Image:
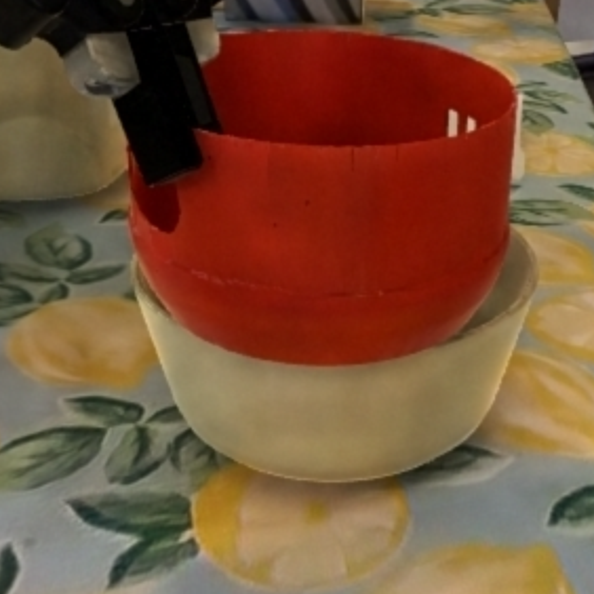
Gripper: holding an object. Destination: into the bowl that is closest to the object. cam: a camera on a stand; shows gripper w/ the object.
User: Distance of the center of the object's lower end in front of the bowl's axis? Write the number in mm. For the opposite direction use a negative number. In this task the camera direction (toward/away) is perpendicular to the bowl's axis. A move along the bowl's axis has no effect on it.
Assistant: 28.9
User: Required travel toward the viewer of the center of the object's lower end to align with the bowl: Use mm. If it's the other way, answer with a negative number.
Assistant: -28.9
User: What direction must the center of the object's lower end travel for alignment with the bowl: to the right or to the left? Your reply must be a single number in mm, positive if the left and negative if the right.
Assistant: -5.5
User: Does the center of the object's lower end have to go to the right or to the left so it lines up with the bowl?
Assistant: Right
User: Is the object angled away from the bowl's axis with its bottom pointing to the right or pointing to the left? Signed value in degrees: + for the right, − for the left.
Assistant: -1
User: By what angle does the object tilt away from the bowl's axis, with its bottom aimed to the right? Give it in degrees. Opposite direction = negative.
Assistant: -1
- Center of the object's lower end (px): (321, 287)
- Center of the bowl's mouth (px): (337, 256)
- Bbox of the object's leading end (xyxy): [162, 223, 478, 367]
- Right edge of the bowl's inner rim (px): (530, 257)
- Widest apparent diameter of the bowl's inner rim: 392 px
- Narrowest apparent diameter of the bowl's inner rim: 167 px
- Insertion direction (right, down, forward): [-0.03, 0.82, 0.57]
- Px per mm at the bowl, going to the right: 2.8
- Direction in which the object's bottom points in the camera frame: [-0.05, 0.82, 0.57]
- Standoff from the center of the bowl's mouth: 2.0 mm
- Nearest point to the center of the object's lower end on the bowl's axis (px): (337, 251)
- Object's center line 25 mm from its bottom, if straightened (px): (320, 217)
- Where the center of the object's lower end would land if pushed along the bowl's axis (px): (321, 292)
